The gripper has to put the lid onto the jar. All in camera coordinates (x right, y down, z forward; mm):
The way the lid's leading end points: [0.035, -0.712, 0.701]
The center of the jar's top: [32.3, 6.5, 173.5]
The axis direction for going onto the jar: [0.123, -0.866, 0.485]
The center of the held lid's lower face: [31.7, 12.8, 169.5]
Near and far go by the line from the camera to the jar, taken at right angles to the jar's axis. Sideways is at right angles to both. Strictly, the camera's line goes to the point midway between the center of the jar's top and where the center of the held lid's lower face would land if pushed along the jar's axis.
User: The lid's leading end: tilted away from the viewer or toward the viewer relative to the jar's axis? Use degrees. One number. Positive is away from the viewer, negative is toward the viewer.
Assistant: 14.5
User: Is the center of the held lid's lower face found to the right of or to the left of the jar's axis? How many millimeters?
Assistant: 0.3 mm right
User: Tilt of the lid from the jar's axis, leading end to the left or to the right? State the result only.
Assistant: Left
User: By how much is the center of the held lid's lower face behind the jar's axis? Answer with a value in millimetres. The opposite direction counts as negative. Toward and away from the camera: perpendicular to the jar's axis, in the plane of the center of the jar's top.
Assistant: -0.3
